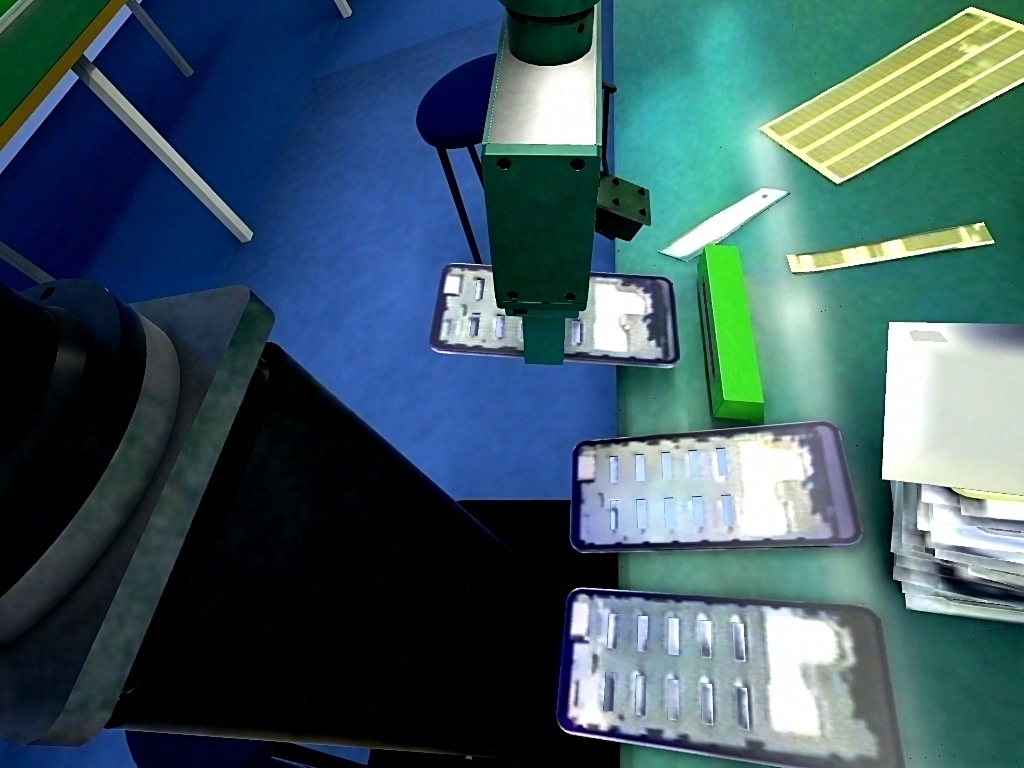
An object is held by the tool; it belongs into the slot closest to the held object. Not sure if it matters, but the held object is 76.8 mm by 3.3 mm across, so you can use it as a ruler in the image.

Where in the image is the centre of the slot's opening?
x=708, y=327
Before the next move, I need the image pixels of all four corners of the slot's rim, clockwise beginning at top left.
x=704, y=281, x=715, y=373, x=712, y=378, x=702, y=286
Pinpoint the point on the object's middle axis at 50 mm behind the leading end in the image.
x=602, y=315
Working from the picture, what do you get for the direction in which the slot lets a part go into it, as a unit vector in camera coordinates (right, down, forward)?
[1.00, 0.08, -0.03]
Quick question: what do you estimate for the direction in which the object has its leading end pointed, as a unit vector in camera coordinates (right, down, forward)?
[1.00, 0.07, -0.03]
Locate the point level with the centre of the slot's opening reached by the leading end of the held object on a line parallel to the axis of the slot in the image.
x=709, y=323
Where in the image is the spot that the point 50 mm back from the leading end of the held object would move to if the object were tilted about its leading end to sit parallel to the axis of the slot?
x=602, y=315
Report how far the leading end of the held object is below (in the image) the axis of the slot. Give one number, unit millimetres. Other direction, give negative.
-3
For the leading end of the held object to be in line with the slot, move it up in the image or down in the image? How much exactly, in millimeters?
Down, 3 mm
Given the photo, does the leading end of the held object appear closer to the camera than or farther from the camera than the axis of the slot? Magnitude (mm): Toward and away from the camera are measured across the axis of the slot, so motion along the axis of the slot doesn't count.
Hard to tell from this view: probably between 5 mm closer and 5 mm farther. I'd look again from closer, or from another side.
